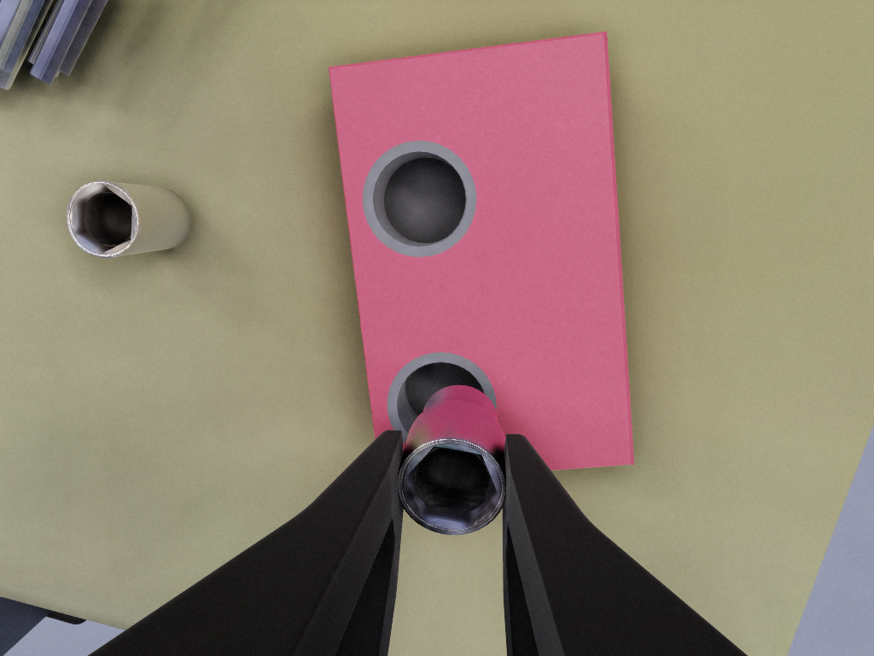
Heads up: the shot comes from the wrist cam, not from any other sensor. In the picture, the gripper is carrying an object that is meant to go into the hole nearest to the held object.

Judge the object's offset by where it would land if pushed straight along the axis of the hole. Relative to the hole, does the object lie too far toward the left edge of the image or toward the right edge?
It lies too far toward the right edge.
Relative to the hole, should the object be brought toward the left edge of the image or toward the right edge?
It should be brought toward the left edge.
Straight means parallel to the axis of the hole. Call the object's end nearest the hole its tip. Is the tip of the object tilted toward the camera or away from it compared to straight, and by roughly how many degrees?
Toward the camera, 9°
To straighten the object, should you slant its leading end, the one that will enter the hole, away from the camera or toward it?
away
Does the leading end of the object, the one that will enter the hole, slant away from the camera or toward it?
toward
